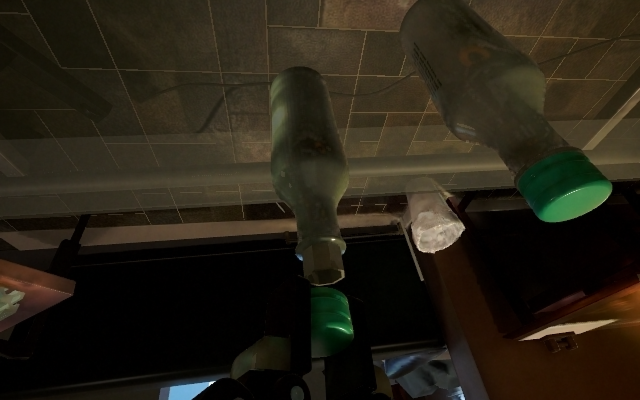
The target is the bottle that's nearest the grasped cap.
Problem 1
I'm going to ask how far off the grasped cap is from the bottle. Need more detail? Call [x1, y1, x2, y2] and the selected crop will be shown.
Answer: [240, 230, 400, 390]
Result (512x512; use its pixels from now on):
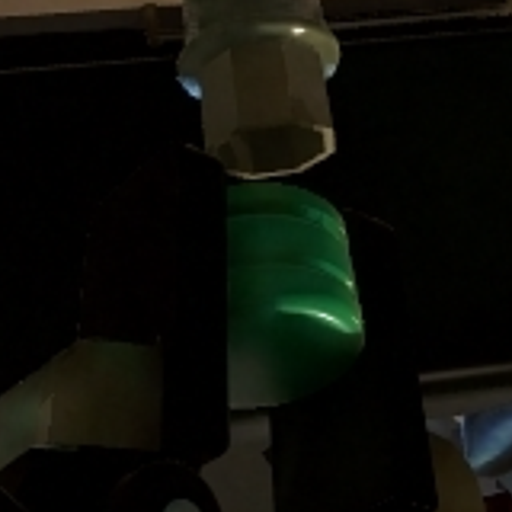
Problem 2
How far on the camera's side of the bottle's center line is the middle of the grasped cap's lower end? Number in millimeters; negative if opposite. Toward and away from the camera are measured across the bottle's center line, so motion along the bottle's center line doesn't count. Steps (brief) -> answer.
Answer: Leading end at [250, 240], bottle at [271, 150]
Gap along the axis ≈ 16.2 mm
Pushed straight on, it lands at [237, 130]
Its miss has a component of 24.3 px closer to the camera
Scale that way ≈ 2.9 px/mm
Offset = 24.3 / 2.9 = 8.4 mm
Answer: +8.4
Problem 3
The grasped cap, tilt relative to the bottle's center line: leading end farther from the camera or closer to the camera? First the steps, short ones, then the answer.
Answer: If it were straight, the grasped cap would be seen about 71° from end-on
It's seen about 57° from end-on
Its rear end leans 71 - 57 = 14° closer to the camera, so its leading end points farther from the camera
Answer: farther
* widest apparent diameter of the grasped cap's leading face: 191 px
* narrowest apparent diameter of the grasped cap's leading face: 111 px
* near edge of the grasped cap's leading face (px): [241, 181]
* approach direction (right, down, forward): [-0.12, -0.77, 0.62]
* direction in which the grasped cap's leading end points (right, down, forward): [-0.10, -0.61, 0.79]
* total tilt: 14 deg
